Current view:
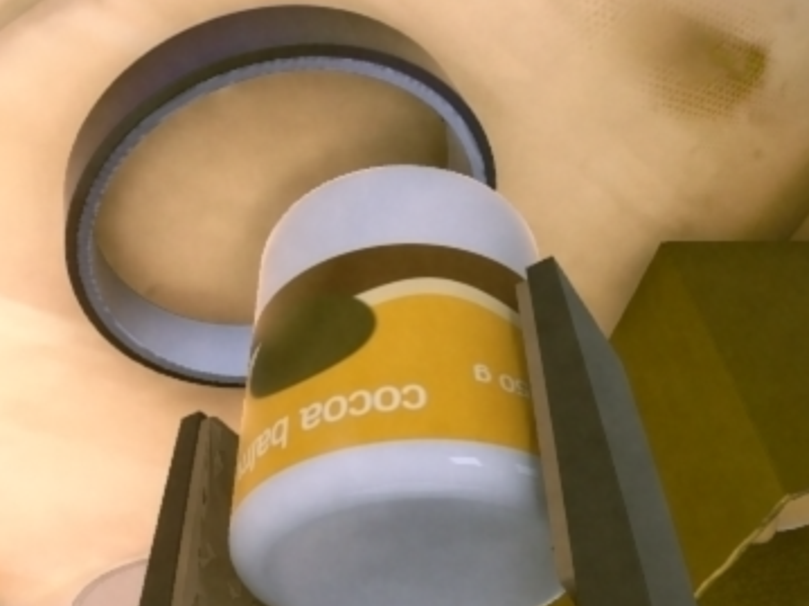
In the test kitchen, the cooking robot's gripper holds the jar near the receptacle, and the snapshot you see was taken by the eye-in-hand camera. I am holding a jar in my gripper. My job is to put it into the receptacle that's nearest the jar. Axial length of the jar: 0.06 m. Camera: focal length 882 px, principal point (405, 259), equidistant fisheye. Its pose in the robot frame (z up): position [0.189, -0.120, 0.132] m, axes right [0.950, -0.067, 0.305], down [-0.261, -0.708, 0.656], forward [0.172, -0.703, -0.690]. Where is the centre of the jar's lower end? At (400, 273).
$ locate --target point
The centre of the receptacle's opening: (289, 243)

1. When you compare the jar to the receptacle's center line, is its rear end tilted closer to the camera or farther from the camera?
Closer
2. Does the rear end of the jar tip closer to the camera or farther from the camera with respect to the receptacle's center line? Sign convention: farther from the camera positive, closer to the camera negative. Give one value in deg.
-4
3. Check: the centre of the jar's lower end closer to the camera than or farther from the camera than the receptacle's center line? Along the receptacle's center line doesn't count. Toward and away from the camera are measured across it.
Farther
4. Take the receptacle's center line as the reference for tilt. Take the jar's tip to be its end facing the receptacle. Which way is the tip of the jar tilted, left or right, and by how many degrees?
Right, 15 degrees
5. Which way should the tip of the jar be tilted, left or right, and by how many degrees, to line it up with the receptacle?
Left, 15 degrees
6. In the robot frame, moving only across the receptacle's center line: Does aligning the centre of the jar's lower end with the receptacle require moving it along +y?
Yes
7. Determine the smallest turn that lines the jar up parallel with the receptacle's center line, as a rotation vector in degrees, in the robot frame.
[2, 15, 0]
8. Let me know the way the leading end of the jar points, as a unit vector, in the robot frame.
[0.26, -0.03, -0.96]
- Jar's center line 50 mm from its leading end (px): (413, 515)
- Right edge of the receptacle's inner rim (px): (473, 172)
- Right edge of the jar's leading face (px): (536, 245)
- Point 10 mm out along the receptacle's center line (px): (302, 281)
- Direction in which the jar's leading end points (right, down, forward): [-0.04, -0.68, 0.73]
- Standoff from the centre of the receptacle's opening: 8 mm
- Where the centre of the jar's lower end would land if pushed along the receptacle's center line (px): (387, 245)
